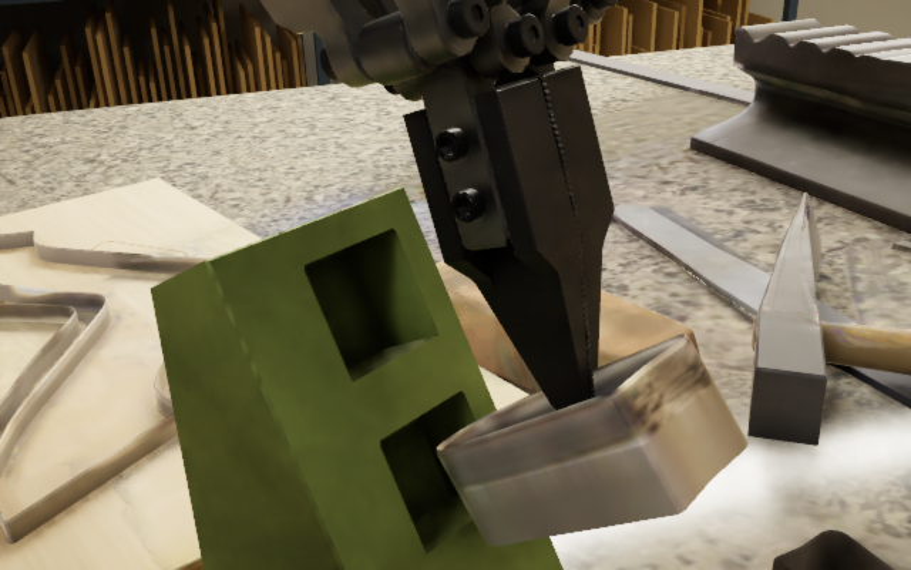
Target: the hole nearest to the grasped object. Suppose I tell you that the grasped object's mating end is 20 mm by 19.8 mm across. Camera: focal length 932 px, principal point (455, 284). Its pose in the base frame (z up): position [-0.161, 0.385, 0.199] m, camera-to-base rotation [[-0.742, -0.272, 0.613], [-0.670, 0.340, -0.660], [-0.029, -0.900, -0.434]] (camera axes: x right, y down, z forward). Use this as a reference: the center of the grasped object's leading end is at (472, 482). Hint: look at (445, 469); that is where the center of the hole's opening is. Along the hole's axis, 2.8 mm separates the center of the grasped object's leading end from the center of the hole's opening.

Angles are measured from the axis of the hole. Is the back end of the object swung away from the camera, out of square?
No

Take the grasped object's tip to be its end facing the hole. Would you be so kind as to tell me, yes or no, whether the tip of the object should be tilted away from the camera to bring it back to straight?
No

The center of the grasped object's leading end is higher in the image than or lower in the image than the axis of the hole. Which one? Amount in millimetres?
Lower, 2.9 mm

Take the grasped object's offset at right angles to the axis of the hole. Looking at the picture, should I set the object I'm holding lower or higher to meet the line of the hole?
higher

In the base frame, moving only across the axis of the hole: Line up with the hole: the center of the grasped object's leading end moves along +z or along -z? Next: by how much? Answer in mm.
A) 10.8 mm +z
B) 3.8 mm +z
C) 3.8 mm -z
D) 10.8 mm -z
B

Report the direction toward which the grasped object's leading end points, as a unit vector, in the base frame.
[0.79, 0.02, -0.61]

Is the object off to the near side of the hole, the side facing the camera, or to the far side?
far

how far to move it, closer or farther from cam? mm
closer, 4.2 mm

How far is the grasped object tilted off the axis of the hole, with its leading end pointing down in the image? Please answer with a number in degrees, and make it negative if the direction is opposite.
+8

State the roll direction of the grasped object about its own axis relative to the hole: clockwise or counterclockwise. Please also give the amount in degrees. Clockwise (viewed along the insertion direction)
Counterclockwise, 1 degree

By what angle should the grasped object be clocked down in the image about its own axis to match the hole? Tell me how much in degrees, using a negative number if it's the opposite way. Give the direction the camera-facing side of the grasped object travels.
-1

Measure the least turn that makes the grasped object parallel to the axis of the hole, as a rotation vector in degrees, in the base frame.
[0, -9, -1]

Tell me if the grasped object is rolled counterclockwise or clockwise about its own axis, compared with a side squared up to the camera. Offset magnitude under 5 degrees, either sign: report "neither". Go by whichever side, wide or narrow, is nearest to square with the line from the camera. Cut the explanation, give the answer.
Counterclockwise

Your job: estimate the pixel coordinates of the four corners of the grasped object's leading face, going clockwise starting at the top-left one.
(431, 448), (463, 427), (511, 514), (481, 539)

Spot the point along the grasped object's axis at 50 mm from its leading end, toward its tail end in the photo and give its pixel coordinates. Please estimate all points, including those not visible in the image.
(662, 421)

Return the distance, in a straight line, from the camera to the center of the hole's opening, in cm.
18.5 cm

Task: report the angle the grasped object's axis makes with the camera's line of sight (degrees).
38 degrees

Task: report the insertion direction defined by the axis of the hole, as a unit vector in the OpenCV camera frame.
[-0.63, 0.20, 0.75]

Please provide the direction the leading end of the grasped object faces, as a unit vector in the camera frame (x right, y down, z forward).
[-0.58, 0.34, 0.74]

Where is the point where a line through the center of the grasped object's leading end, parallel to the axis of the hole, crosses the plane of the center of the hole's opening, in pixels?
(462, 482)
